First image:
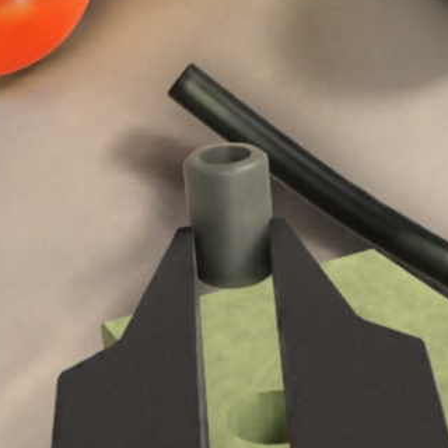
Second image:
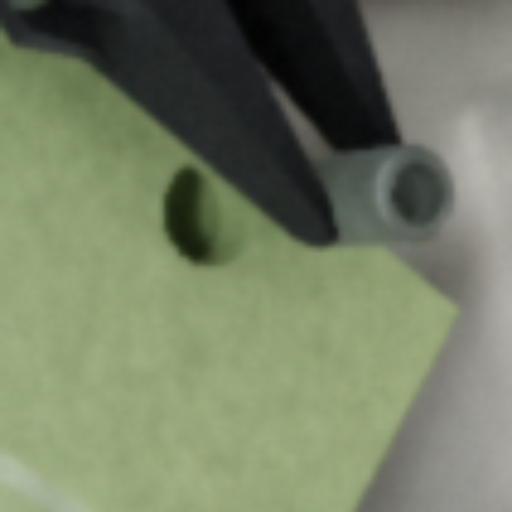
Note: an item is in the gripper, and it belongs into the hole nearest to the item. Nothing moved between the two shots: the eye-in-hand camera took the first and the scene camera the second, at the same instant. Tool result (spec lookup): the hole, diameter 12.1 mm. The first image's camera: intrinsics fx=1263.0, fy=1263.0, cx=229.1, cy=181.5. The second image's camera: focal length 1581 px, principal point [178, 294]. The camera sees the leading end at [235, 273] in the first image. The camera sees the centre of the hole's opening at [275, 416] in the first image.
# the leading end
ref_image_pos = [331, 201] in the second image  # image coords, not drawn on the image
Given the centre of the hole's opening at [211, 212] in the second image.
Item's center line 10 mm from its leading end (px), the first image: [228, 193]
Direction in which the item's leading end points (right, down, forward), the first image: [0.08, 0.93, 0.35]
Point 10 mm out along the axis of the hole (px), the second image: [256, 208]
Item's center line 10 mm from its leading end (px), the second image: [389, 196]
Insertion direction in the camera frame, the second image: [-0.46, 0.00, 0.89]
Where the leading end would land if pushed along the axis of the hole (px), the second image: [240, 209]
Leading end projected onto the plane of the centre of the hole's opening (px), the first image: [247, 411]

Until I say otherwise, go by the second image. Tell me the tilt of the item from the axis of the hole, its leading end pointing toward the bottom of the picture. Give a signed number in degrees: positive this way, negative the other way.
-1

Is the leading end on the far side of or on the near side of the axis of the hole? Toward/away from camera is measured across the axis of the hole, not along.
Far side

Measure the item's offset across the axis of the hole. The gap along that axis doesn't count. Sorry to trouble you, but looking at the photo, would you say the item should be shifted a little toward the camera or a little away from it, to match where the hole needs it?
toward
